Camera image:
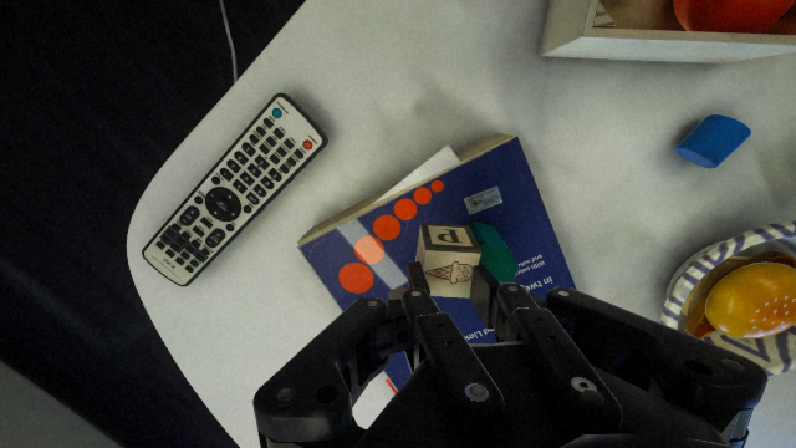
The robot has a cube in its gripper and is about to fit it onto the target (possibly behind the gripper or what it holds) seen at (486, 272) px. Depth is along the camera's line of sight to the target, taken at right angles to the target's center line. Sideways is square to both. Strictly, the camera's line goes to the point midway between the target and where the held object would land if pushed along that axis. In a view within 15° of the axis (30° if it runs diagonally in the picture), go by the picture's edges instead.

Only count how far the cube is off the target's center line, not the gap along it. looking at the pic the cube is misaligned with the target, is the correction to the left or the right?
to the right

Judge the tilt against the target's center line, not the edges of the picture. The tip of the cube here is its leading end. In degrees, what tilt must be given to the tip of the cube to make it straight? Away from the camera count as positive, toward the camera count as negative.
+8°

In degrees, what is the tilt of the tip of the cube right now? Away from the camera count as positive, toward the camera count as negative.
-8°

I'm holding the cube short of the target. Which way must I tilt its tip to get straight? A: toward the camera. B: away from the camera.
B

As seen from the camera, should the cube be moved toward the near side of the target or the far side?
far

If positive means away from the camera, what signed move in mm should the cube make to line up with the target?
+28 mm

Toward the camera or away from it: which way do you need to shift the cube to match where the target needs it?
Away
